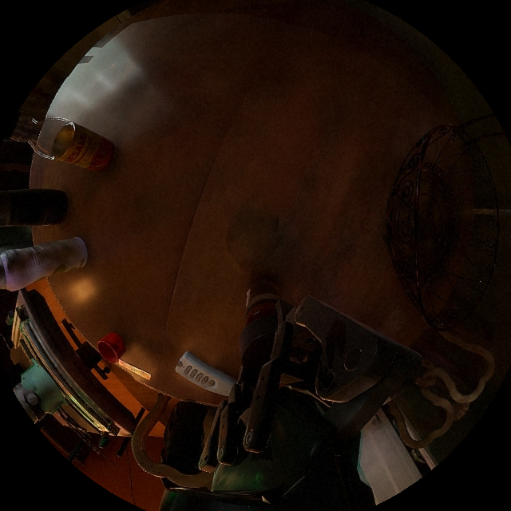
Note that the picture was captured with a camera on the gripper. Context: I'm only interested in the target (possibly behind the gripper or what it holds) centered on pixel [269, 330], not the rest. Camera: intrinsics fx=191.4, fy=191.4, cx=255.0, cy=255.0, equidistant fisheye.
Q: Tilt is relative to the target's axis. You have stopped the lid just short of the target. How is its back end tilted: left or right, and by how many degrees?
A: Right, 6°

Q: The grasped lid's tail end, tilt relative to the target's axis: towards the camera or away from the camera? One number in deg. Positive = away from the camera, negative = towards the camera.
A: +10

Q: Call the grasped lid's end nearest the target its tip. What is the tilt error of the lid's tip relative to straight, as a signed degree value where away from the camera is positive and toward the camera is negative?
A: -10°

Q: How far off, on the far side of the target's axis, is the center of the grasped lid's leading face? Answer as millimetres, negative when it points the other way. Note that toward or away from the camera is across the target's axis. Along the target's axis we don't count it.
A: -0.2

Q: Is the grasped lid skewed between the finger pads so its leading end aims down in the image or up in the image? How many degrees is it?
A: Can't tell exactly from this view: probably between 17° up and 10° down. A closer look or another angle would help.
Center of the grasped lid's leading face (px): [270, 339]
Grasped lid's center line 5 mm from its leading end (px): [272, 343]
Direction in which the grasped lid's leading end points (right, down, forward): [-0.14, -0.32, 0.94]
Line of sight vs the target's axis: 32°
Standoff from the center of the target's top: 13.2 mm
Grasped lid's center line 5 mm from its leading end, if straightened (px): [271, 342]
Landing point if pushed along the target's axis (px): [269, 330]
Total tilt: 12°
